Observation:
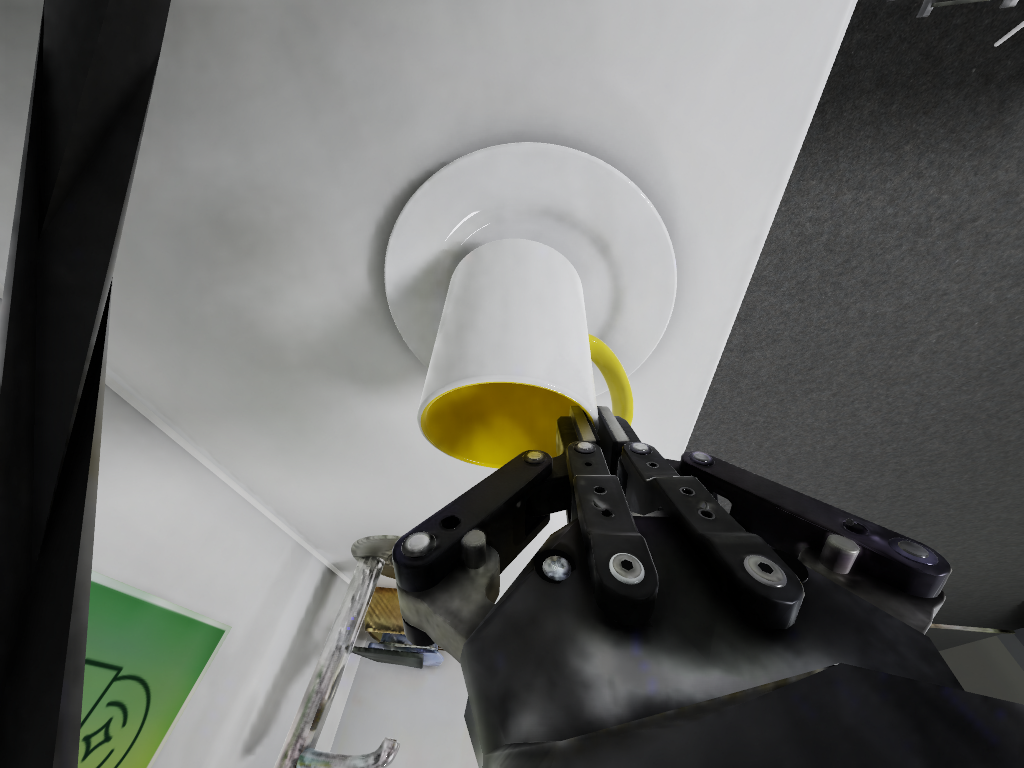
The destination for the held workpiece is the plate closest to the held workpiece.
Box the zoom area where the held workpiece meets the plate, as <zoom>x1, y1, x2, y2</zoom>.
<zoom>230, 0, 820, 590</zoom>
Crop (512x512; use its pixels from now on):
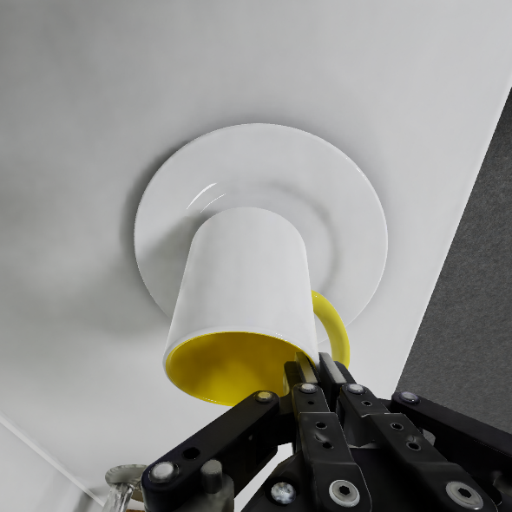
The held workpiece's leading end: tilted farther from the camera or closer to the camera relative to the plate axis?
closer
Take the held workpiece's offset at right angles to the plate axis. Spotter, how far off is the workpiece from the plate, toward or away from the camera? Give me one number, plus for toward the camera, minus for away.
+13.8 mm
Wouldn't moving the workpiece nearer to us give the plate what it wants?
No
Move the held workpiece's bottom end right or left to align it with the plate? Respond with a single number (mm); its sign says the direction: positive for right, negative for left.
7.4
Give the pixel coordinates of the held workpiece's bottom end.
[247, 259]
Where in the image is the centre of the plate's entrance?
[256, 271]
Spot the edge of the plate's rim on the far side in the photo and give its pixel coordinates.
[243, 351]
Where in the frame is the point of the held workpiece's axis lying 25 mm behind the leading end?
[246, 283]
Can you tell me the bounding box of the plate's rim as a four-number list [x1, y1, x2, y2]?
[140, 134, 380, 352]
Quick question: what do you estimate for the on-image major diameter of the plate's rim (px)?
241
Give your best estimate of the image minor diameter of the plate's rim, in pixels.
217
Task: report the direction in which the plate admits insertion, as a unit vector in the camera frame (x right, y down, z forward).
[0.09, -0.68, 0.73]
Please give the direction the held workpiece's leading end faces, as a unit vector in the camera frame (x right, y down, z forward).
[0.05, -0.79, 0.61]
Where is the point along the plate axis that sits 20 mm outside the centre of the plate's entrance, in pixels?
[254, 286]
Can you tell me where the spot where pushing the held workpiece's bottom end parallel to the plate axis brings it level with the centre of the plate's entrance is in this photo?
[248, 254]
